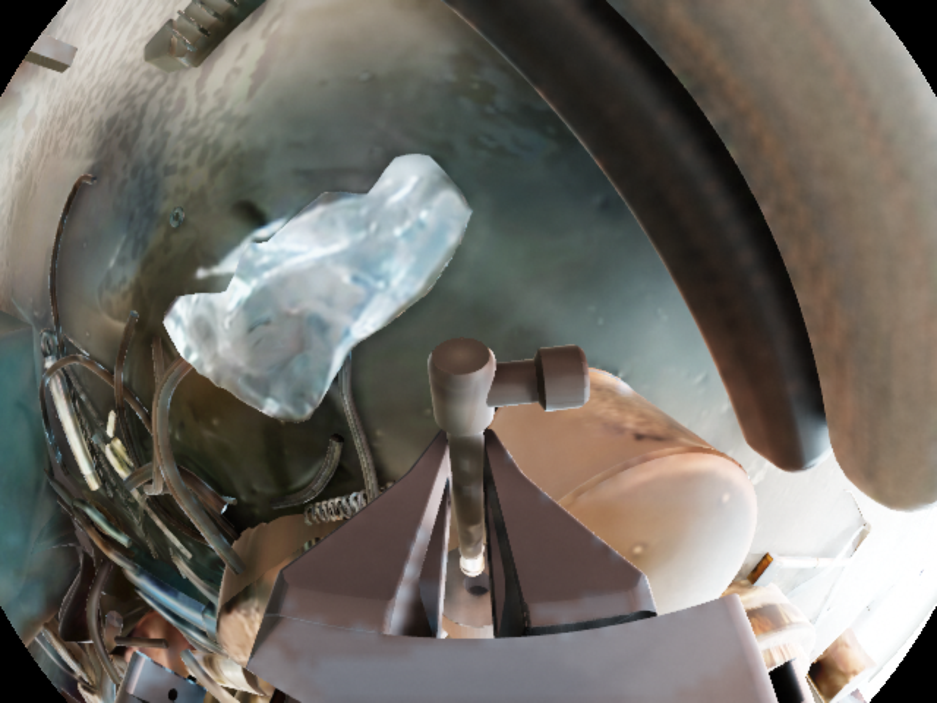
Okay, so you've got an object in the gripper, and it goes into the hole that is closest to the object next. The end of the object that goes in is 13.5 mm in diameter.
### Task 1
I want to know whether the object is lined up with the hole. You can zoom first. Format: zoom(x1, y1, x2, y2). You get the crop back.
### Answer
zoom(390, 450, 540, 600)
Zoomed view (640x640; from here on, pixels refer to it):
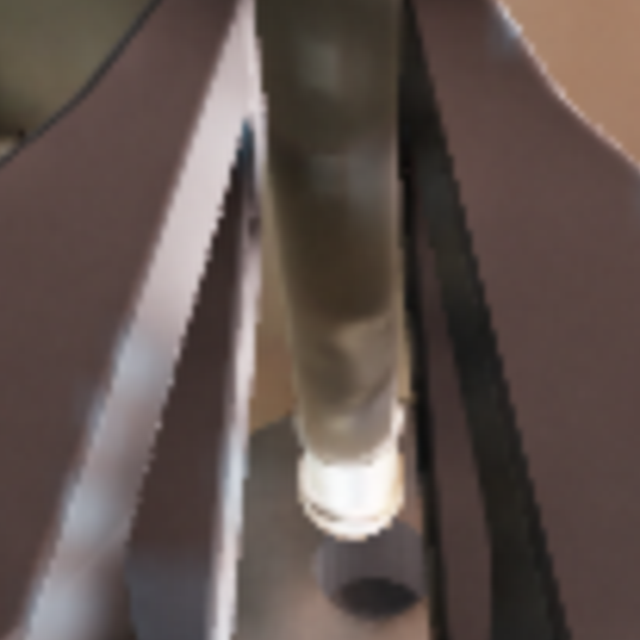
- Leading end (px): x=352, y=495
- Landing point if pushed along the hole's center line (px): x=354, y=566
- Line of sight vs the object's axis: 17.4°

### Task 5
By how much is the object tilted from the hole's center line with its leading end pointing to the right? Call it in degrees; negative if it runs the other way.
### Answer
0.5
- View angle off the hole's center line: 23.3°
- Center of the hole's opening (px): x=374, y=566
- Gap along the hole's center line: 25.3 mm
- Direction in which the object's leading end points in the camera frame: [0.03, 0.78, 0.63]
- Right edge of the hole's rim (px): x=435, y=565

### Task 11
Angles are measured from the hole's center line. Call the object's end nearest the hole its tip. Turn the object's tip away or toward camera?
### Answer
toward
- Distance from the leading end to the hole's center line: 3.0 mm
